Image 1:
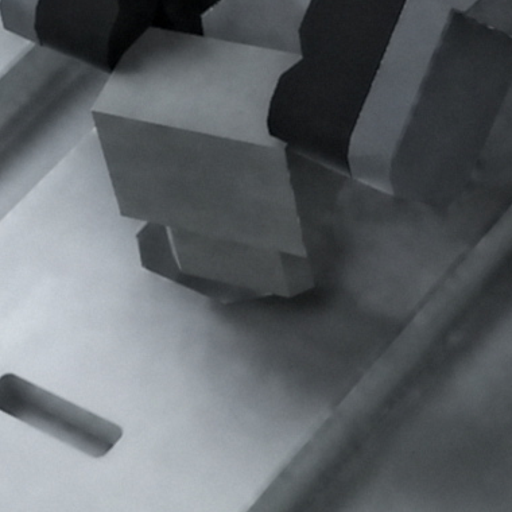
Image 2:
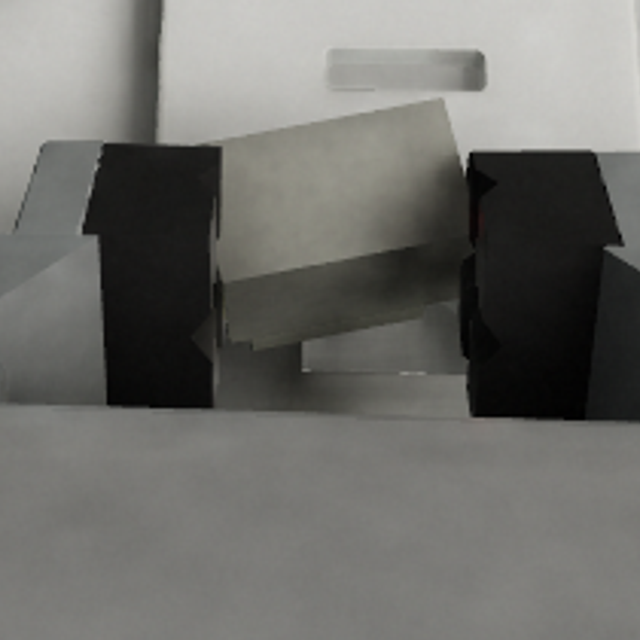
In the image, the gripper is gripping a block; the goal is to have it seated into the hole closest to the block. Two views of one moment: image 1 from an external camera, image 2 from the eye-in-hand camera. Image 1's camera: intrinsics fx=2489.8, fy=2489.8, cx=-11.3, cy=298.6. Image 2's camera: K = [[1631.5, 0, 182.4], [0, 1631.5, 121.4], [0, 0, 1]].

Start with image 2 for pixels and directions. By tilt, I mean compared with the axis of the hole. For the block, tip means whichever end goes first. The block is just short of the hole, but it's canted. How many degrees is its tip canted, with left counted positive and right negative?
-2°
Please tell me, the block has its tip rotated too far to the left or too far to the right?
Too far to the right.
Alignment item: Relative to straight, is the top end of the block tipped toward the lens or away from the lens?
The top end is tipped 3° away from the lens.
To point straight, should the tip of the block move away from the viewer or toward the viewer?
away
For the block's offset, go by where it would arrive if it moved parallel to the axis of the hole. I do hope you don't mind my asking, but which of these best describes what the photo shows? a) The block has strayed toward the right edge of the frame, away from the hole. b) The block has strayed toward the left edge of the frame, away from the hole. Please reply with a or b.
b
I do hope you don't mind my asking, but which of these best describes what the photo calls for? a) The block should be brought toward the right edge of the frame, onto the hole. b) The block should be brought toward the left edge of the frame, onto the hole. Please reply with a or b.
a
